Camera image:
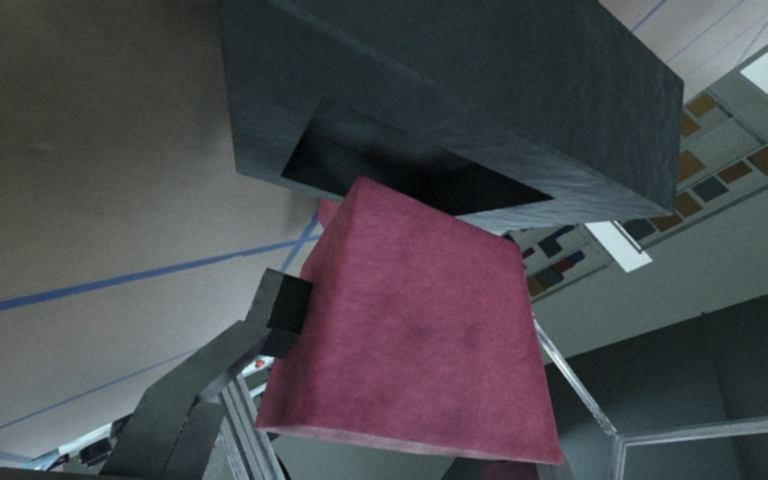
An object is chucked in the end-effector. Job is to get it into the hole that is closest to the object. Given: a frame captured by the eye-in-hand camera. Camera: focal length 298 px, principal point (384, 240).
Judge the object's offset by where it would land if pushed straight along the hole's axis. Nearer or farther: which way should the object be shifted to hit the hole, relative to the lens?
Nearer
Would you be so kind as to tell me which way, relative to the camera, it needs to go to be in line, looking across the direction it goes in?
Toward the camera
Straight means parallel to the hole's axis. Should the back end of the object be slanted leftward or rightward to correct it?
It should be slanted leftward.
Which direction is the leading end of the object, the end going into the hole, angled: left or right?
left
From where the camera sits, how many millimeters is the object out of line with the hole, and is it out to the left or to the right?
6 mm, to the right
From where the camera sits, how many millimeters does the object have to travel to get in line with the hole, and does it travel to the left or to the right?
6 mm, to the left
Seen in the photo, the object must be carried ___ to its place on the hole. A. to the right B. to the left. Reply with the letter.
B
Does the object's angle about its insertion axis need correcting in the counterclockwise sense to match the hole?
No.
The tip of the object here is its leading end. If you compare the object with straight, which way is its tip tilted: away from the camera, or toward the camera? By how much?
Away from the camera, 28.0 degrees
